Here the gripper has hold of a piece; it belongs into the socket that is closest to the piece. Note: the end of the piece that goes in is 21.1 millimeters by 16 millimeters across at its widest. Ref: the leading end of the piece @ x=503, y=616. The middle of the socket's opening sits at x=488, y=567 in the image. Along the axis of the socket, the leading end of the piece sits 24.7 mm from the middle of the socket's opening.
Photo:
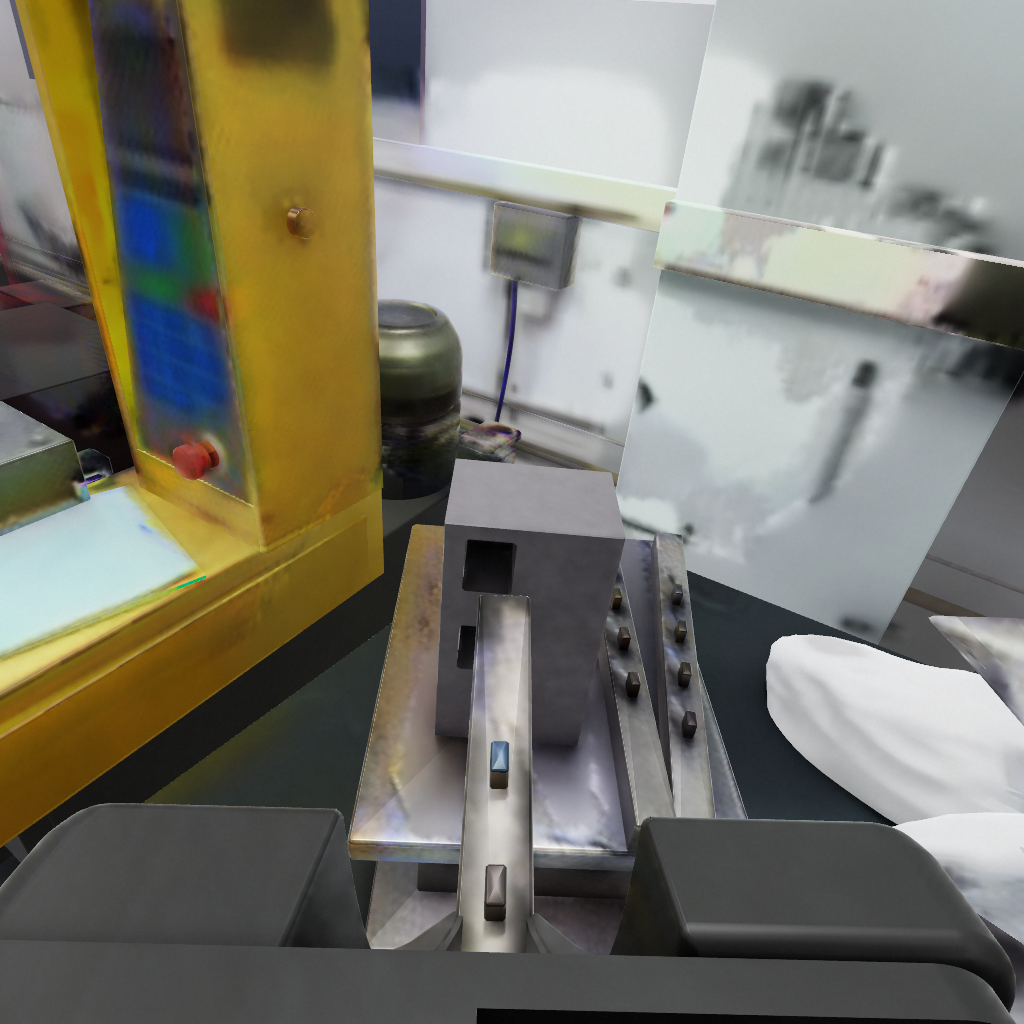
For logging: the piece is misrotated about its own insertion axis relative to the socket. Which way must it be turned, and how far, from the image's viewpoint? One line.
clockwise 3.7 degrees

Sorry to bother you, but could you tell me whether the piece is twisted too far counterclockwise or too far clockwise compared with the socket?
Counterclockwise

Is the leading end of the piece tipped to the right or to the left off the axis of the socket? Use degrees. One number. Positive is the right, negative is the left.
-0.4

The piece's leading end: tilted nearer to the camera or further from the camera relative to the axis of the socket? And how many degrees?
6.1° nearer

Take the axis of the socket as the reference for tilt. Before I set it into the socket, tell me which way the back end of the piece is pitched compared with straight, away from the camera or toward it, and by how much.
Away from the camera by 6.1°
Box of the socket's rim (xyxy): [461, 539, 517, 594]
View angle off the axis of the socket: 38.2°
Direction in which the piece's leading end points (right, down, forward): [0.01, -0.63, 0.77]
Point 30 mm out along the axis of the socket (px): x=484, y=627
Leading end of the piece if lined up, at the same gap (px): x=485, y=615
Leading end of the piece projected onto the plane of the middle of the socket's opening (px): x=505, y=567
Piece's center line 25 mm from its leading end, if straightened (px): x=501, y=675
